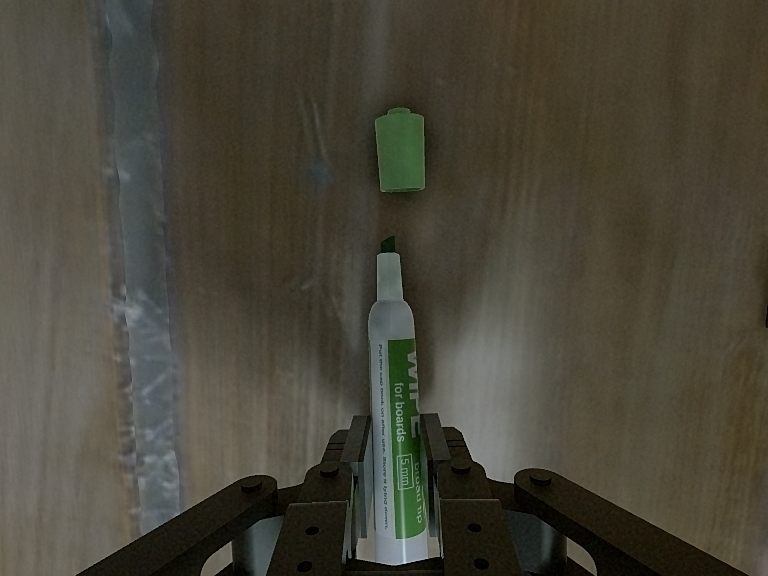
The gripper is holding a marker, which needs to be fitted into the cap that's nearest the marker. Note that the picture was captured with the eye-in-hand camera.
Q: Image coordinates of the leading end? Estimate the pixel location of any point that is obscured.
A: (389, 235)
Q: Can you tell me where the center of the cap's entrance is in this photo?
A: (402, 189)
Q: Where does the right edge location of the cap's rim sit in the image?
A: (421, 188)
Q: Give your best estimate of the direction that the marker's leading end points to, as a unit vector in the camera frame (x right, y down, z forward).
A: [-0.04, -1.00, 0.06]
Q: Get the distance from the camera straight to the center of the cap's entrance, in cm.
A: 15.5 cm
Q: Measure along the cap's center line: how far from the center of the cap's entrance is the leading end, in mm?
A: 15.8 mm
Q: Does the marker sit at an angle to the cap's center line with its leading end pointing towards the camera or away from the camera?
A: away
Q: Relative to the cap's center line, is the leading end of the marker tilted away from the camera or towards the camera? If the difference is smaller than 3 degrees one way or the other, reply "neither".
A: away
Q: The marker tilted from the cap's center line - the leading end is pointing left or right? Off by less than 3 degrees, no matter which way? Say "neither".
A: neither
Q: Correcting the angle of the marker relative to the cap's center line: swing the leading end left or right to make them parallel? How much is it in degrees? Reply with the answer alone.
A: 0 degrees
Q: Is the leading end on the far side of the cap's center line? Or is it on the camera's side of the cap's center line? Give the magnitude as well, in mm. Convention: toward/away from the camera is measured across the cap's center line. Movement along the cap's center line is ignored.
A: Can't tell exactly from this view: somewhere between 6.0 mm to the camera's side and 11.0 mm to the far side. I'd look again from closer, or from another side.
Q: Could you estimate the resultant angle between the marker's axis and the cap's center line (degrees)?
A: 11
